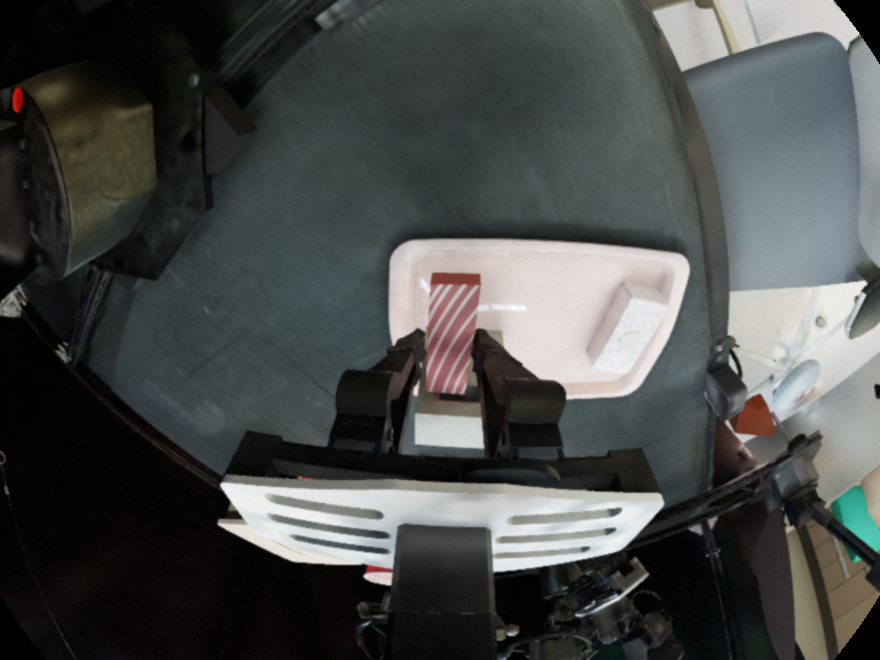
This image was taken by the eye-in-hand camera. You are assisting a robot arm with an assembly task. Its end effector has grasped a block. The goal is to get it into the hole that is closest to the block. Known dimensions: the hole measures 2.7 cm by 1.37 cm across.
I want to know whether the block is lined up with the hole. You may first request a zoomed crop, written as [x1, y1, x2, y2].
[350, 230, 540, 420]
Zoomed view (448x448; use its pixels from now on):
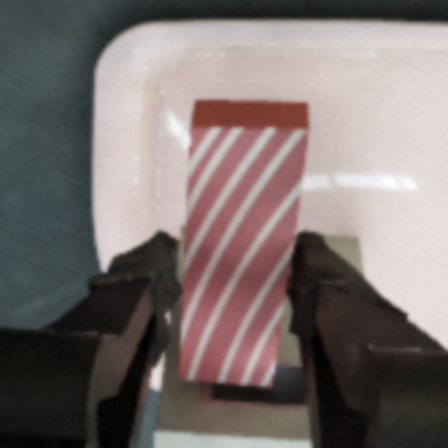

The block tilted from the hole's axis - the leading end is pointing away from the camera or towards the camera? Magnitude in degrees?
2.0° towards

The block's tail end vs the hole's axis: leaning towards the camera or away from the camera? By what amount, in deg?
2.0° away

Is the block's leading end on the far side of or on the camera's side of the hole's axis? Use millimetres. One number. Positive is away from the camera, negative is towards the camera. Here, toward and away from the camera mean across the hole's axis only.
+2

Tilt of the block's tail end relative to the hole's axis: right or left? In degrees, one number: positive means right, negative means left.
-0.4

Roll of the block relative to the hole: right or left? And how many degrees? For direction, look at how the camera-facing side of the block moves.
1.2° left

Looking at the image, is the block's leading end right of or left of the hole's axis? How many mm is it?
10 mm left

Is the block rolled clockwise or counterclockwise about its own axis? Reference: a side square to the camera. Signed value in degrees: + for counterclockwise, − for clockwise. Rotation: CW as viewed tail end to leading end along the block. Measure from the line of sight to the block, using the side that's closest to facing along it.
0.0

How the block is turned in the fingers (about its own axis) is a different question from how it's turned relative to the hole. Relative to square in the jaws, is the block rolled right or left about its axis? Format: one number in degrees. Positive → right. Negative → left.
-1.9

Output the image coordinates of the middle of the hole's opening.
(262, 383)

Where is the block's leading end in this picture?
(226, 368)

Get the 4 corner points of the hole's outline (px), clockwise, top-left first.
(213, 361), (312, 367), (313, 406), (210, 399)

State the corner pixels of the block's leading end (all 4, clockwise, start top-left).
(182, 350), (272, 357), (272, 387), (178, 380)

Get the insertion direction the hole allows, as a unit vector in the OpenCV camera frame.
[-0.05, 0.77, 0.63]

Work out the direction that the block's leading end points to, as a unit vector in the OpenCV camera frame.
[-0.05, 0.80, 0.60]

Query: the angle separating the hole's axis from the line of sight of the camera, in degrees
41.0

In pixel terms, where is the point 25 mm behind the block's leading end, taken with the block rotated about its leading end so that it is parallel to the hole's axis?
(232, 301)

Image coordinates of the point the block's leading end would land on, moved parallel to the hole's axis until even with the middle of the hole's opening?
(226, 374)
